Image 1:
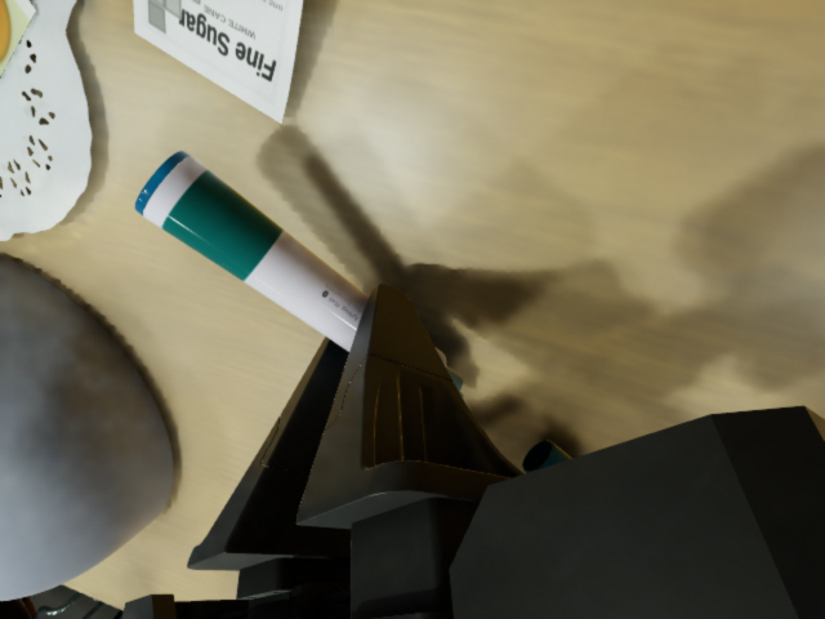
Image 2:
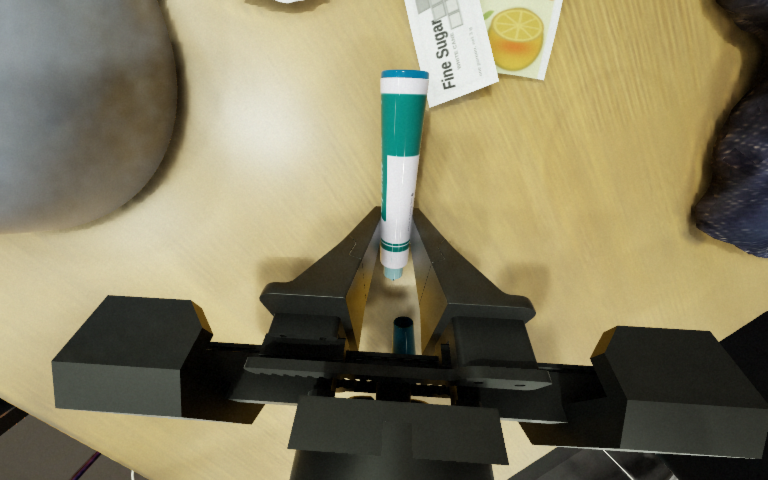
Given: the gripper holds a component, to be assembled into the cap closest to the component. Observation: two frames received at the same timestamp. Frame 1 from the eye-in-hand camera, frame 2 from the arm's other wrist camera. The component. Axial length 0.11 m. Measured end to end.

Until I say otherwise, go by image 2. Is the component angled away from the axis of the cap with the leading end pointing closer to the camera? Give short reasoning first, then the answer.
If it were straight, the component would be seen about 64° from end-on
It's seen about 50° from end-on
Its back end leans 64 - 50 = 14° closer to the camera, so its leading end points farther from the camera
So: No
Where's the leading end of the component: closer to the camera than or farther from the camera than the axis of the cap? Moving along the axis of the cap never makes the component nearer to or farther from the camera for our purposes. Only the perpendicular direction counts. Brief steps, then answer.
Image 2: leading end at (392, 280), cap at (403, 322)
Image 1: leading end at (462, 399), cap at (537, 456)
Let g be the gap along the axis, d the offset away from image 2's camera, and s the offset to the right in image 2
s ≈ -6.2 mm
In image 2 it looks 25.4 mm out along the axis: 0.82 g + 0.58 d + 0.01 s = 25.4
In image 1 it looks 3.6 mm across the axis (down is positive): -0.66 d - 0.75 s = 3.6
Solving: g = 29.9 mm, d = 1.6 mm
So: Farther
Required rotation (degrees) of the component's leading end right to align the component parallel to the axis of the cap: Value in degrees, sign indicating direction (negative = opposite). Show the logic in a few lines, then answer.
Leading end at (392, 280)
50 mm back along its center line: (396, 208)
If it were straight, that would be at (390, 202)
The difference has a component of 6.7 px right
At about 1.78 px/mm, that's 6.7 / 1.78 = 3.8 mm
Its back end leans asin(3.8 / 50) = 4° that way, so its leading end points left
So: 4
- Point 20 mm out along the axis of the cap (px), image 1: (494, 415)
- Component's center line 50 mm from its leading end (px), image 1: (344, 314)
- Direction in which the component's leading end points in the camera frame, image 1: [0.74, 0.58, 0.34]
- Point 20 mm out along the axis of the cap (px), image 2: (402, 295)
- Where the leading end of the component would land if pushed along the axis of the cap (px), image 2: (394, 320)
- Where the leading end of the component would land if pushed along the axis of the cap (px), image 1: (524, 458)
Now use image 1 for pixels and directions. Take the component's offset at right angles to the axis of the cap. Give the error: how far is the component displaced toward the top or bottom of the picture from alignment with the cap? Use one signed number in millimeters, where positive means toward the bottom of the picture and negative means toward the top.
+3.5 mm
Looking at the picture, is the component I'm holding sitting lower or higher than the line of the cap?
lower
